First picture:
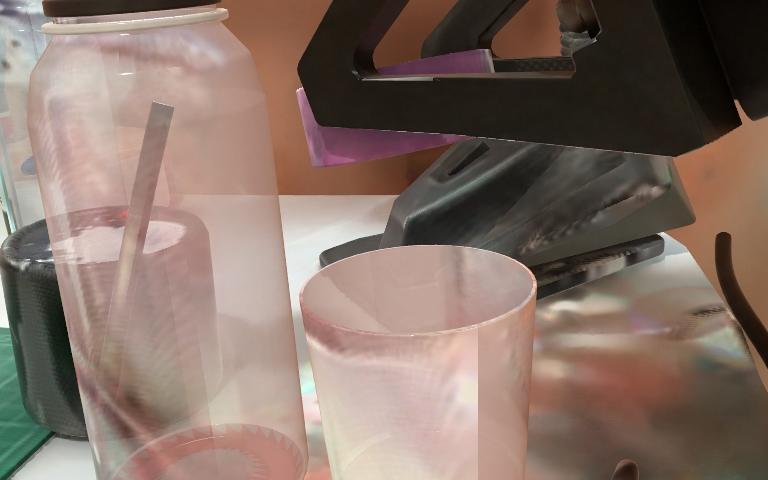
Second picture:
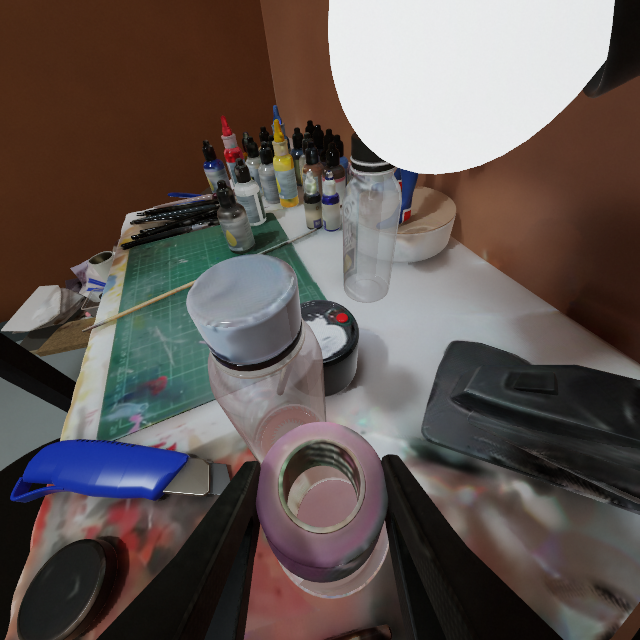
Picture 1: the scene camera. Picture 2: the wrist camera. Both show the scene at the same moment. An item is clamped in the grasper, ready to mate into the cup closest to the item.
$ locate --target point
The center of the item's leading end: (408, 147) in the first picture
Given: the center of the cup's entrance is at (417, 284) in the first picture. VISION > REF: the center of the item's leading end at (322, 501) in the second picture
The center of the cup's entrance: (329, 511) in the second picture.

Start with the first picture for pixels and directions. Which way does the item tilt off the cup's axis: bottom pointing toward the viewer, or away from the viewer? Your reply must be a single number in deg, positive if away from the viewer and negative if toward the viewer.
-10

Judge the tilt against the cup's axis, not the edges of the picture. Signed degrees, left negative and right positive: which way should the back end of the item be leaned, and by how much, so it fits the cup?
+8°

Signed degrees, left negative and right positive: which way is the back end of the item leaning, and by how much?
-8°

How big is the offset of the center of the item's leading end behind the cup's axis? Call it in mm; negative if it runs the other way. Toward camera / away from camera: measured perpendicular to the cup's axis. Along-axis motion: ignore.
-1.1

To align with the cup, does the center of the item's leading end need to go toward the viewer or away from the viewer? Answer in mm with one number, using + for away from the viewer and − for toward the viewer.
1.1
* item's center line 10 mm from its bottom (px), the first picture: (399, 102)
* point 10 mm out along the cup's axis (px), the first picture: (414, 243)
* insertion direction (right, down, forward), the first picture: [0.07, 0.94, 0.32]
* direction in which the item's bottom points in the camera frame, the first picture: [0.20, 0.97, 0.15]
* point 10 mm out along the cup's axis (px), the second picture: (328, 508)
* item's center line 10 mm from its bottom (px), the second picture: (322, 489)
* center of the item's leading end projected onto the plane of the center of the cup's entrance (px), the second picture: (327, 513)
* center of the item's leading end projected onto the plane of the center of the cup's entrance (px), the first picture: (416, 285)
